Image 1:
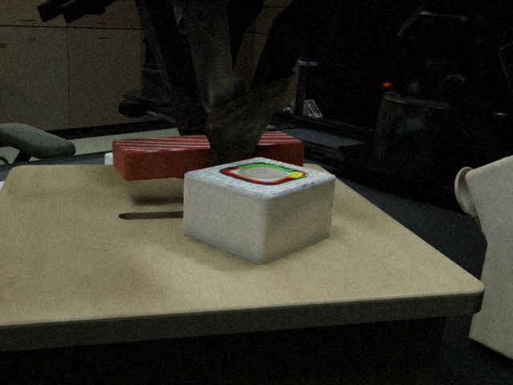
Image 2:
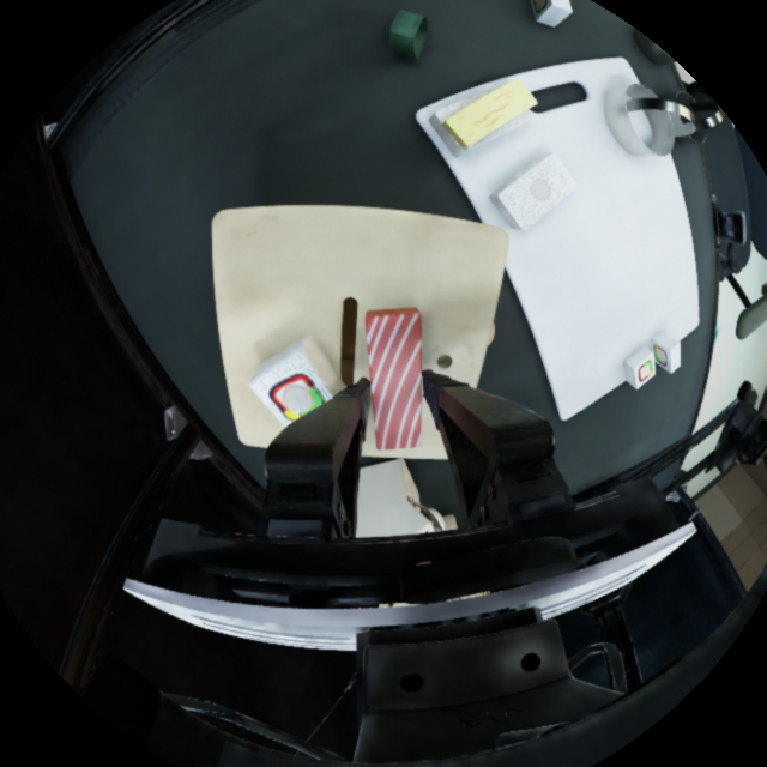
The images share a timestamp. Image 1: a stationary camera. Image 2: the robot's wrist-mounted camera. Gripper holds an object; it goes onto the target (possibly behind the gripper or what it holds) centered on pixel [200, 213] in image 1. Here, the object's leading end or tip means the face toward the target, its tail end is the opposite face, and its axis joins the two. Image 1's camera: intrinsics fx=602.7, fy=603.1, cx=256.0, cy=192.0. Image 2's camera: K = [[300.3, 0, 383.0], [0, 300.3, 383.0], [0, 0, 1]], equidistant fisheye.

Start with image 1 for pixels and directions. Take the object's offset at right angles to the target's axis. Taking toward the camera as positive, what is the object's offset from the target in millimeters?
-25.7 mm

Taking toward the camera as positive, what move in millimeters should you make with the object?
25.7 mm

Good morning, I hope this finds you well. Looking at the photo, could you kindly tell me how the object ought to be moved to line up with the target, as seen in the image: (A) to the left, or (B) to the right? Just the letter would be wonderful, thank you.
A

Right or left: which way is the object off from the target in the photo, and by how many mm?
Right, 3.0 mm
